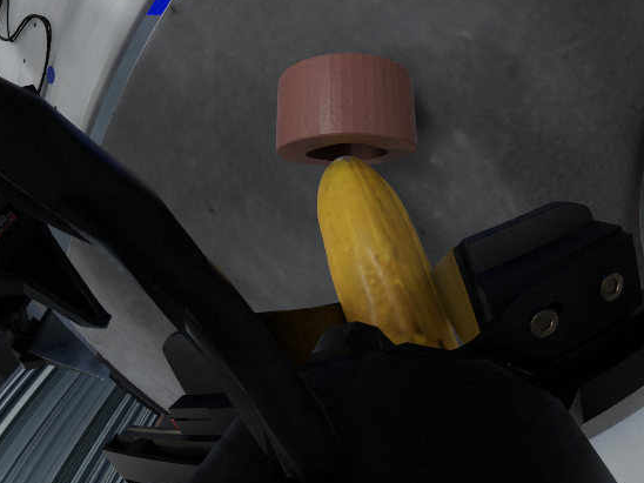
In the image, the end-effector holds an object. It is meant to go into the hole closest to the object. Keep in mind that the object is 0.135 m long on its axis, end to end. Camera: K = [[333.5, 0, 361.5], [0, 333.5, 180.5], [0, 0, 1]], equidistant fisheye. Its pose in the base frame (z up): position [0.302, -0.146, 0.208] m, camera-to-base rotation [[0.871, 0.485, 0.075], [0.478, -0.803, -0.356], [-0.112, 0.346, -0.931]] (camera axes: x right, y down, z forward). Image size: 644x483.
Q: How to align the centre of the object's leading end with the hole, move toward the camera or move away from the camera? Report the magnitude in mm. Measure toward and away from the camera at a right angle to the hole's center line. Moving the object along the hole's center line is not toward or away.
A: Hard to tell from this view: somewhere between 1 mm away and 11 mm away. I'd look again from closer, or from another side.
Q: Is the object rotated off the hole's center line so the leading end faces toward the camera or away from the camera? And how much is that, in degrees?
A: away, 9 deg
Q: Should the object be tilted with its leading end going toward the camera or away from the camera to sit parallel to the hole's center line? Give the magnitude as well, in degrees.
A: toward, 9 deg
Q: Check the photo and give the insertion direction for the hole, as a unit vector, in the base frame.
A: [-0.50, 0.73, -0.47]
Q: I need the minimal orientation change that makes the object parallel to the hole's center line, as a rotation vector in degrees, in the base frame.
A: [9, -5, -18]
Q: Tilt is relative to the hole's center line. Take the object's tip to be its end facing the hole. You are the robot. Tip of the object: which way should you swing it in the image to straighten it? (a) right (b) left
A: a
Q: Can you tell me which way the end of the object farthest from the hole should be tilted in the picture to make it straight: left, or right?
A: Left
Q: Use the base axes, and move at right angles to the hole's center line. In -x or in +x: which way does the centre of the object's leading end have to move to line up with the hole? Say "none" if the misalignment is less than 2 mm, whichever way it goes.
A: +x
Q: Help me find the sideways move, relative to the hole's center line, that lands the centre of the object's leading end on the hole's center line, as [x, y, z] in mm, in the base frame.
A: [3.5, -0.4, -4.4]
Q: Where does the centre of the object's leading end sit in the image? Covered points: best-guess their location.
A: [338, 158]
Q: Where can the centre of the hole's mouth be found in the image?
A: [346, 153]
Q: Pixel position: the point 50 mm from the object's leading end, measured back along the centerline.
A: [382, 273]
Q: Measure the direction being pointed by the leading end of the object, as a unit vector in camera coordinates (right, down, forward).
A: [-0.36, -0.90, 0.25]
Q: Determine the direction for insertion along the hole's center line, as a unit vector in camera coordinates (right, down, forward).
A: [-0.03, -0.99, 0.14]
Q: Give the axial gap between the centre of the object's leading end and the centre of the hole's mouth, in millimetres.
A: 3 mm
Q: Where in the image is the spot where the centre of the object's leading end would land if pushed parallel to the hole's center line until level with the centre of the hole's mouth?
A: [338, 151]
